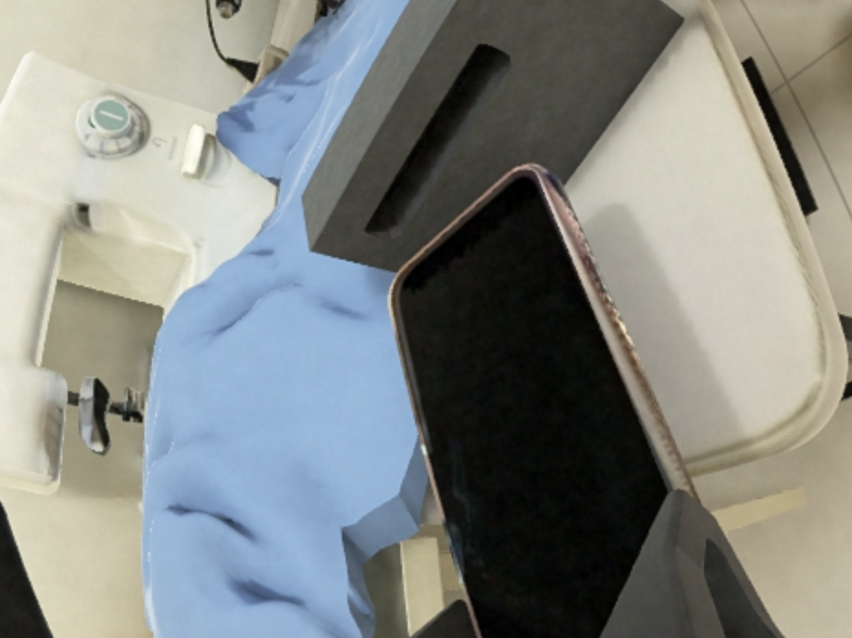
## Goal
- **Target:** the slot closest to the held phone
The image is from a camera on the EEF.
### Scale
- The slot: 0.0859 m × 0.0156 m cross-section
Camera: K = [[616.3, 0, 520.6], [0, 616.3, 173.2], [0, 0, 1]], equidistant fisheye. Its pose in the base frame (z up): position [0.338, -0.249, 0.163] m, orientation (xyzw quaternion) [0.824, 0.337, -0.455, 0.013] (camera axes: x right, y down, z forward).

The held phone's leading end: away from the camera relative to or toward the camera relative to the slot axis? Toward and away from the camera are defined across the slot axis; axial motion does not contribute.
away
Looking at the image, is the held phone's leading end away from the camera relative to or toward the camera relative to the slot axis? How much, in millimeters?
away, 23.8 mm
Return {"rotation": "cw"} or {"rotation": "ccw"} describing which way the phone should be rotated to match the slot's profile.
{"rotation": "ccw"}
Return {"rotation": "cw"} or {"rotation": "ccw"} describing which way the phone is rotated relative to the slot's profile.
{"rotation": "cw"}
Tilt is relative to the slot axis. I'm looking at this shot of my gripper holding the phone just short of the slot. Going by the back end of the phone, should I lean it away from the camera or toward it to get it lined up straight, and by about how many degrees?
Toward the camera, 4°
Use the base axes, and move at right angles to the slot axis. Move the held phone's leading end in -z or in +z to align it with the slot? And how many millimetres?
+z, 16.8 mm
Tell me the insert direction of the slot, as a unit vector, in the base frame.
[-1.00, 0.00, 0.00]
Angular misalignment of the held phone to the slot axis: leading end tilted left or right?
right
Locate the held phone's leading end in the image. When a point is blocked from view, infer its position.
x=461, y=224
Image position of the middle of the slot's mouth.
x=434, y=149
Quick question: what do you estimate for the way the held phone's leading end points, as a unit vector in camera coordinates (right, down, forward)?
[-0.28, -0.66, 0.70]
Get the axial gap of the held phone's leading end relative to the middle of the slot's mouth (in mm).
15.7 mm
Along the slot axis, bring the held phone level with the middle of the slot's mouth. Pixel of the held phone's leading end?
x=449, y=198
